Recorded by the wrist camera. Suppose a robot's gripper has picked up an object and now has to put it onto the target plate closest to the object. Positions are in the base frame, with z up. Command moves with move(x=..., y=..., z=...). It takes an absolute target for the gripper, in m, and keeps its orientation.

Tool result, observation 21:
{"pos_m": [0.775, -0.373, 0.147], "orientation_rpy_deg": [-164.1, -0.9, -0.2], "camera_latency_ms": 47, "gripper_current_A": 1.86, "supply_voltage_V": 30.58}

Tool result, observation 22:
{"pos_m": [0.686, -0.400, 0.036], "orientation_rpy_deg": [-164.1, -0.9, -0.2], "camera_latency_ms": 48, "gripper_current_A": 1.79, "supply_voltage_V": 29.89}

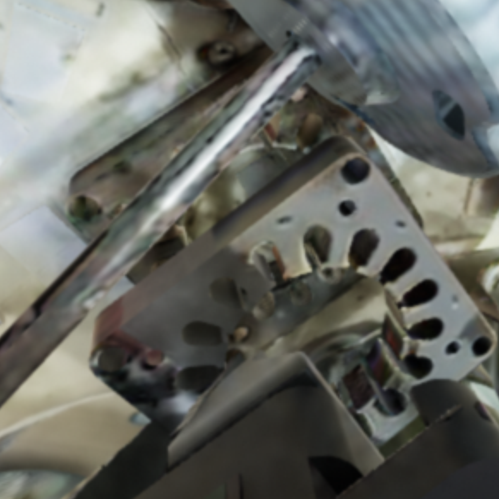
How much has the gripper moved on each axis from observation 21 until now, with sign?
[-0.089, -0.027, -0.111]
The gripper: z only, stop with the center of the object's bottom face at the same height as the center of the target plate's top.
move(x=0.686, y=-0.400, z=0.015)
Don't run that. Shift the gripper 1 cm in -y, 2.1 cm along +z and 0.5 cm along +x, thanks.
move(x=0.691, y=-0.410, z=0.057)
